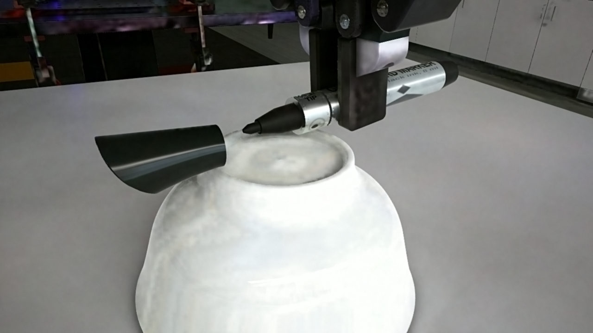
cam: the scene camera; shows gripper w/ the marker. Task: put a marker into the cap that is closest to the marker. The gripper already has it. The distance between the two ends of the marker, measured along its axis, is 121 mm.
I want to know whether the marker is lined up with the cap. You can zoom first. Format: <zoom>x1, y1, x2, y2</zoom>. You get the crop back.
<zoom>180, 90, 310, 220</zoom>
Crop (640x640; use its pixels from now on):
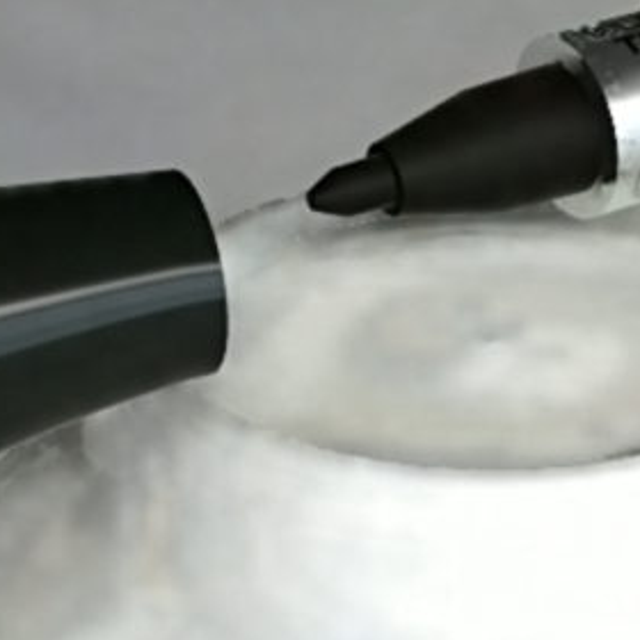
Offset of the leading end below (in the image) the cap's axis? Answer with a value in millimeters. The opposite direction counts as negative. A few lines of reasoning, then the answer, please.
Leading end at x=307, y=202, cap at x=190, y=272
Gap along the axis ≈ 10.6 mm
Pushed straight in, it lands at x=175, y=223
Its miss has a component of 50.5 px up in the image
Scale that way ≈ 13.49 px/mm
Offset = 50.5 / 13.49 = 3.7 mm
Answer: -3.7
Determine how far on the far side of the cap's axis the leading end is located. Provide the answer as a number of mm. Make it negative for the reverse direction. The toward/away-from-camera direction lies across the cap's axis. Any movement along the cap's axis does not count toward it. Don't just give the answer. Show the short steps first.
Leading end at x=307, y=202, cap at x=190, y=272
Gap along the axis ≈ 10.6 mm
Pushed straight in, it lands at x=175, y=223
Its miss has a component of 6.2 px away from the camera
Scale that way ≈ 3.89 px/mm
Offset = 6.2 / 3.89 = 1.6 mm
Answer: +1.6
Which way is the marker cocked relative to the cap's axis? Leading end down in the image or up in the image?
down
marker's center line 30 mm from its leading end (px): x=625, y=110
